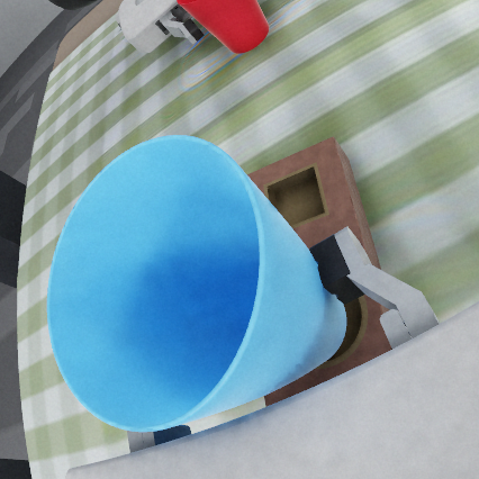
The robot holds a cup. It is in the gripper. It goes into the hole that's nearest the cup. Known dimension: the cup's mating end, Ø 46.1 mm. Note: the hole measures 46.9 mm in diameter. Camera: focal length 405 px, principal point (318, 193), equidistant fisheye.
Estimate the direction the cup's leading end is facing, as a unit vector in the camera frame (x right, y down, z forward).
[0.35, 0.38, 0.86]
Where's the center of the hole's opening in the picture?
(318, 317)
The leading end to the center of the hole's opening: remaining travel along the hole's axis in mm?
19.3 mm
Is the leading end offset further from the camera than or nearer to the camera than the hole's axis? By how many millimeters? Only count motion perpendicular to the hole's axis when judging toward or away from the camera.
3.3 mm nearer
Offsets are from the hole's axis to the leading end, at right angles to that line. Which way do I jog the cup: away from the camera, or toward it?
away
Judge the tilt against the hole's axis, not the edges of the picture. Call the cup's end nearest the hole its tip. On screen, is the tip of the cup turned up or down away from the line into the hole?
up
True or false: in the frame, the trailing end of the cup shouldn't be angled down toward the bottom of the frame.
True
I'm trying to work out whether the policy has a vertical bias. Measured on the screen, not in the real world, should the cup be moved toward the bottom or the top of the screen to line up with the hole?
Top
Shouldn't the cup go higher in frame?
Yes
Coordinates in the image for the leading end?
(304, 323)
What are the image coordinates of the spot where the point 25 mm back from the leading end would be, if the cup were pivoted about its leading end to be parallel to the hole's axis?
(278, 313)
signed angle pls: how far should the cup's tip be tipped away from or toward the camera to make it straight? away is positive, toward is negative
-3.8°
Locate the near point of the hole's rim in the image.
(358, 332)
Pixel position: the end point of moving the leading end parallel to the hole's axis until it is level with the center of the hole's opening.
(320, 328)
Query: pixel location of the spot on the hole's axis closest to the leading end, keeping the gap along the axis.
(302, 311)
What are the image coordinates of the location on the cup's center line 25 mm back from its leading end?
(281, 317)
